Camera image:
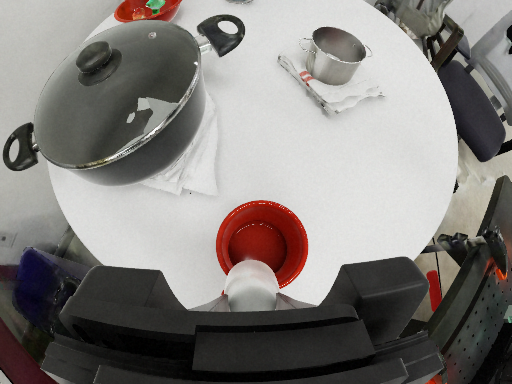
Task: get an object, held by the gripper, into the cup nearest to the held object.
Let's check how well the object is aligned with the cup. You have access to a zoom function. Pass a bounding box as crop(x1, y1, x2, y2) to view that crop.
crop(110, 124, 370, 384)
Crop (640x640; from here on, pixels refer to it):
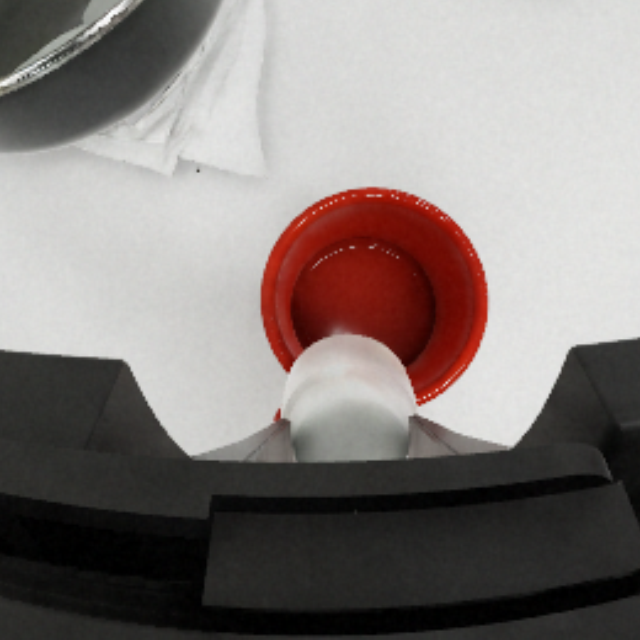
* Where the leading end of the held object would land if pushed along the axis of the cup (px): (346, 390)
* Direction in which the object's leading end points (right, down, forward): [-0.04, 0.08, 1.00]
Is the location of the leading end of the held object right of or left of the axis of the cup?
Left
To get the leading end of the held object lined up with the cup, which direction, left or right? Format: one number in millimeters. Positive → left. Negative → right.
-12.2
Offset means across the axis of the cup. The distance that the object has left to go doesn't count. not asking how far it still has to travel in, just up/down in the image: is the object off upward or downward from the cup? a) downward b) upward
a
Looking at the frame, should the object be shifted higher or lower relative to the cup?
Higher
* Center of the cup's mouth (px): (377, 299)
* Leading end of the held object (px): (347, 393)
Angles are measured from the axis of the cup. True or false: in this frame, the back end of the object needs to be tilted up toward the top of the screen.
True
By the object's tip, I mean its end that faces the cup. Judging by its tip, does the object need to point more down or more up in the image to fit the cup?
down
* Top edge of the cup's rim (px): (377, 196)
